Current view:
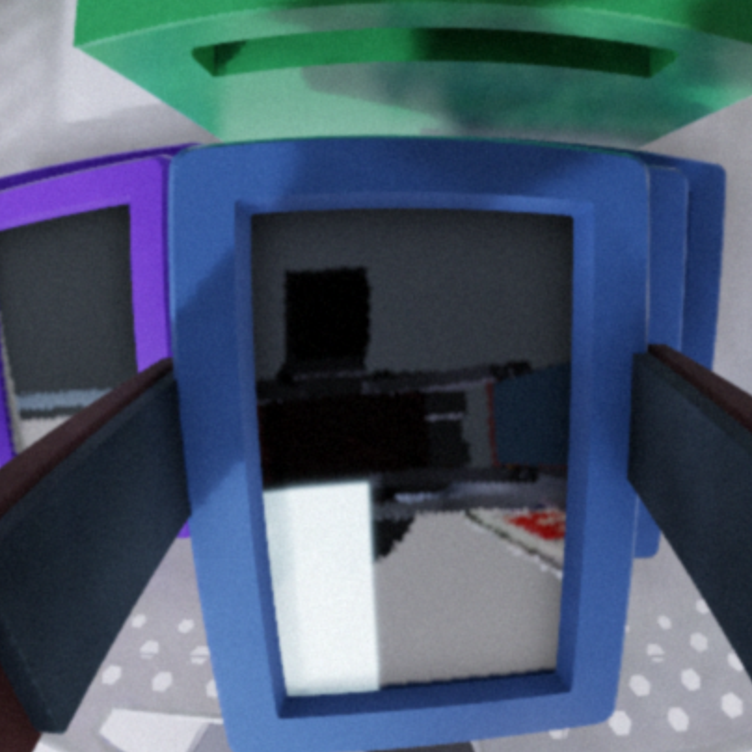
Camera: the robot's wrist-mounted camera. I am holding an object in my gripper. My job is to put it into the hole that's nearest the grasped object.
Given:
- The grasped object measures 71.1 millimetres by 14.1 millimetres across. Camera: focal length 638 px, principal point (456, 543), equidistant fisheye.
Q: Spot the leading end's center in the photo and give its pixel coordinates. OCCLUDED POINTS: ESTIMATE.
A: (414, 143)

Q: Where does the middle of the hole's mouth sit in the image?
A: (436, 45)

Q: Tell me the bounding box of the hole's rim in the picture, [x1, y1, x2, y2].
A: [183, 49, 685, 78]

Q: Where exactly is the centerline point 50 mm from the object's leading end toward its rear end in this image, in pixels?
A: (417, 466)

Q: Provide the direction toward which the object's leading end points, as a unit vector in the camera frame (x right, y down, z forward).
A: [0.00, -0.94, -0.33]

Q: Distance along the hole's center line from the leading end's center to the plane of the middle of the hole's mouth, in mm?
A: 16.4 mm

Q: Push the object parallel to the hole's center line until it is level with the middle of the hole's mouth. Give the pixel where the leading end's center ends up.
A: (414, 45)

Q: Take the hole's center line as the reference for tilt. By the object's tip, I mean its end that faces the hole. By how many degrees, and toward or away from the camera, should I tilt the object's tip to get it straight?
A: 4.4 degrees, toward the camera.

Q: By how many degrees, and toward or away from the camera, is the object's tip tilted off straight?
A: 4.4 degrees, away from the camera.

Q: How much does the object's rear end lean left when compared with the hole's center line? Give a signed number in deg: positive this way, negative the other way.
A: +0.2

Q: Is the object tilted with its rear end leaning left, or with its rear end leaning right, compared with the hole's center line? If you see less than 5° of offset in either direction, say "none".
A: none

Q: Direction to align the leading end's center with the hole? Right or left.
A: right

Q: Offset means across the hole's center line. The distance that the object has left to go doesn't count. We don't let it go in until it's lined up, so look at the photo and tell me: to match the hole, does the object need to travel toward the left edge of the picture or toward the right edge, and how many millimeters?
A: Toward the right edge, 3.3 mm

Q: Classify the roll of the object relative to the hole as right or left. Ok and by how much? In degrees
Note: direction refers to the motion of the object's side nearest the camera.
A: right, 6.0°
